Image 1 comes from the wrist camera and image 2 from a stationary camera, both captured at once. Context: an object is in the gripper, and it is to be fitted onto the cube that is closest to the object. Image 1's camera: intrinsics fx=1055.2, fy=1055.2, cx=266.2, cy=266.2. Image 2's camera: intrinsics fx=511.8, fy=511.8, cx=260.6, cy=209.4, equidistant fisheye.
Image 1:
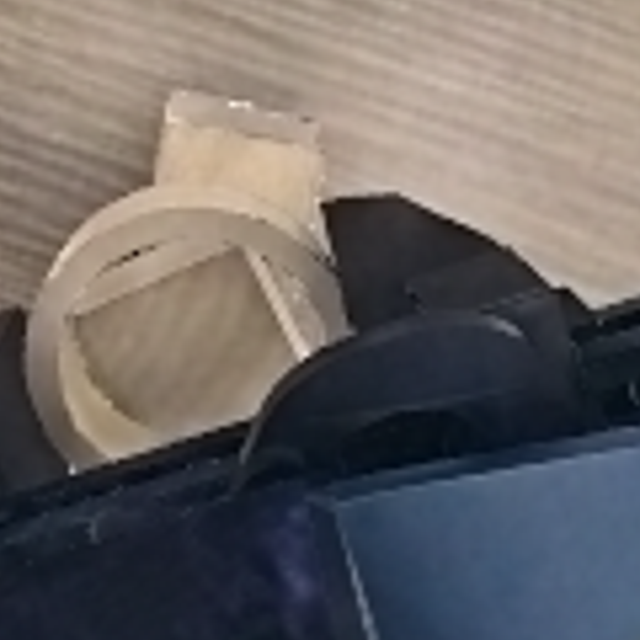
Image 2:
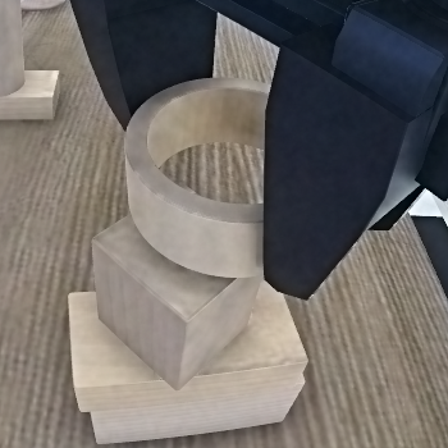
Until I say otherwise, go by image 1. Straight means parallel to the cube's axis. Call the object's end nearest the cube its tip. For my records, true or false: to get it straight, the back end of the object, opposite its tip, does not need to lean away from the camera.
True
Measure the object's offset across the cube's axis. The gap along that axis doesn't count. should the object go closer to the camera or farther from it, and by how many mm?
farther from the camera, 8.8 mm
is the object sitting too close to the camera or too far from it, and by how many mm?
too close to the camera, 8.8 mm
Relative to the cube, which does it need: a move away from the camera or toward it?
away
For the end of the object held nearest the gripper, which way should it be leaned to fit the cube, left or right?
left
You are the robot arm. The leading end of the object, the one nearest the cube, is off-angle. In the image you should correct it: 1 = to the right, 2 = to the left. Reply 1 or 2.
1
